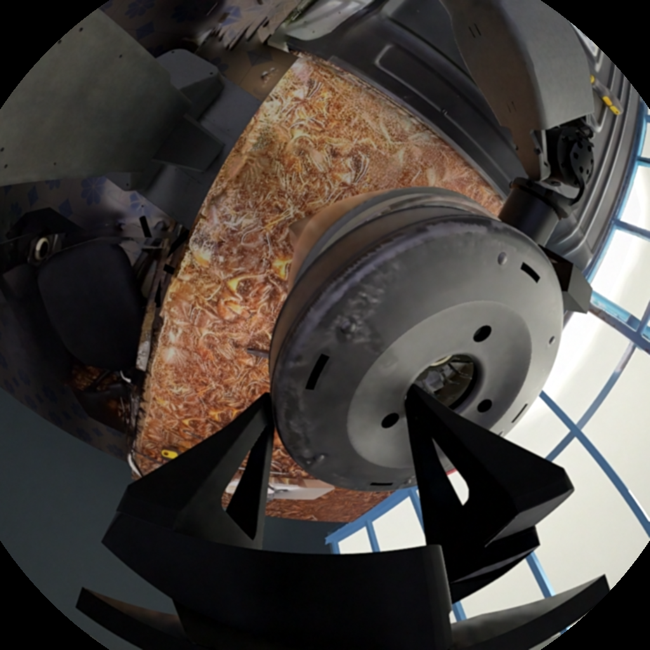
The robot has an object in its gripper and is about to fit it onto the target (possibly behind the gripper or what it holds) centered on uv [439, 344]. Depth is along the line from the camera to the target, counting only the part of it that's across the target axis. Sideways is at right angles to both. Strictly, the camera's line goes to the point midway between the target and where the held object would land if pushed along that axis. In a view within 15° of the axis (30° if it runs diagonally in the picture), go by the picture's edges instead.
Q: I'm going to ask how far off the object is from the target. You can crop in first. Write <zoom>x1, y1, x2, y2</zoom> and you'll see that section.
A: <zoom>210, 160, 580, 530</zoom>
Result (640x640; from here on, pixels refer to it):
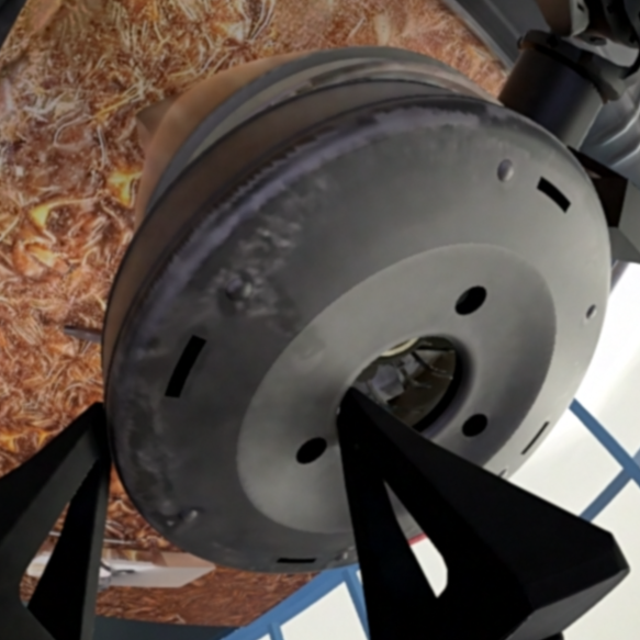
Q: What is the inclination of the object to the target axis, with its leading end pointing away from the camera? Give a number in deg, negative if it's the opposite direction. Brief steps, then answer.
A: If it were straight, the object would be seen about 46° from end-on
It's seen about 45° from end-on
Its rear end leans 46 - 45 = 1° closer to the camera, so its leading end points farther from the camera
Answer: 1
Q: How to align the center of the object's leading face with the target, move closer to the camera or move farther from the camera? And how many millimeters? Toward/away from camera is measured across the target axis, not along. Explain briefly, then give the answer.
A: Leading end at [370, 353], target at [396, 319]
Gap along the axis ≈ 1.8 mm
Pushed straight on, it lands at [367, 349]
Its miss has a component of 4.4 px farther from the camera
Scale that way ≈ 2.33 px/mm
Offset = 4.4 / 2.33 = 1.9 mm
Answer: 1.9 mm closer
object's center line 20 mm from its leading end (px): [401, 395]
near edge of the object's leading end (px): [189, 162]
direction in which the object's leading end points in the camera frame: [-0.13, -0.44, 0.89]
